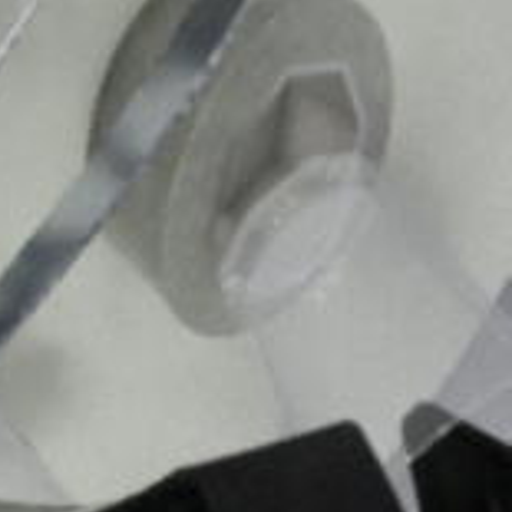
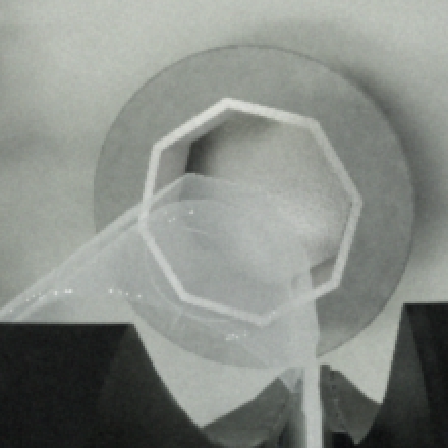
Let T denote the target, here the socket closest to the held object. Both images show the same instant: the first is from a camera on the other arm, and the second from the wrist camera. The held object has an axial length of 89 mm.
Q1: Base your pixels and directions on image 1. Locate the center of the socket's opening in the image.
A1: (292, 179)

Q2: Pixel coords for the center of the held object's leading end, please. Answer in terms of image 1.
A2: (294, 233)

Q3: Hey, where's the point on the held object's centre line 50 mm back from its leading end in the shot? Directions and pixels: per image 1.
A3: (375, 360)

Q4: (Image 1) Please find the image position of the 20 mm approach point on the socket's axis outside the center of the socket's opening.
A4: (331, 211)

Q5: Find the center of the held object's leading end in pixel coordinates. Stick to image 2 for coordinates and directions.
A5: (211, 262)

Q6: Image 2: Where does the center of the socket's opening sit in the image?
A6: (244, 215)

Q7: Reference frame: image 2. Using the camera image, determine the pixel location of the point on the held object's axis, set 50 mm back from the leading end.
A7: (176, 348)

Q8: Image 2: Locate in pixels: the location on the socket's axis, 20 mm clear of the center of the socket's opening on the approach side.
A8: (232, 226)

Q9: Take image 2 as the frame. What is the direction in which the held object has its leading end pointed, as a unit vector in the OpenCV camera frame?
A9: [0.10, -0.44, 0.89]

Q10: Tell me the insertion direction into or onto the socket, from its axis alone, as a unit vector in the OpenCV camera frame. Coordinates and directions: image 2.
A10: [0.16, -0.24, 0.96]

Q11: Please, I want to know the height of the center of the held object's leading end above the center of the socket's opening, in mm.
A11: 16.9 mm

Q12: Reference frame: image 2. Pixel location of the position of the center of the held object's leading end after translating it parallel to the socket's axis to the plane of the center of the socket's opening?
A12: (223, 250)

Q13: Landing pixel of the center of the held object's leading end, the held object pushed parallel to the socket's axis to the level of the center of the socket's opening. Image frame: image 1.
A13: (261, 205)

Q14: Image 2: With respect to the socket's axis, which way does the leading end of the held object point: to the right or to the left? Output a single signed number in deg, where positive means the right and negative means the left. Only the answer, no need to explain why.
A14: -4

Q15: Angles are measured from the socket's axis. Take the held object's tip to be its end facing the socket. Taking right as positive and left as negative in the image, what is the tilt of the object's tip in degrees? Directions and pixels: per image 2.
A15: -4°

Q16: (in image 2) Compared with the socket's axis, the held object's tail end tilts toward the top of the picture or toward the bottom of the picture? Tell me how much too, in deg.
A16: down, 12 deg

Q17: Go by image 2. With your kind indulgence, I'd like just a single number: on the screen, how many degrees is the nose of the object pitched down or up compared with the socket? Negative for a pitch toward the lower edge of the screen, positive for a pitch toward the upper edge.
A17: +12°

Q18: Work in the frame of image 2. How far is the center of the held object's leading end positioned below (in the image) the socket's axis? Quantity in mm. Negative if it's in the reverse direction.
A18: 13.7

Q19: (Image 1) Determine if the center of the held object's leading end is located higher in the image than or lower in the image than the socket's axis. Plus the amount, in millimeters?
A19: lower, 13.2 mm

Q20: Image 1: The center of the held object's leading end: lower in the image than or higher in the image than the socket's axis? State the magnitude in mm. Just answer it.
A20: lower, 13.2 mm
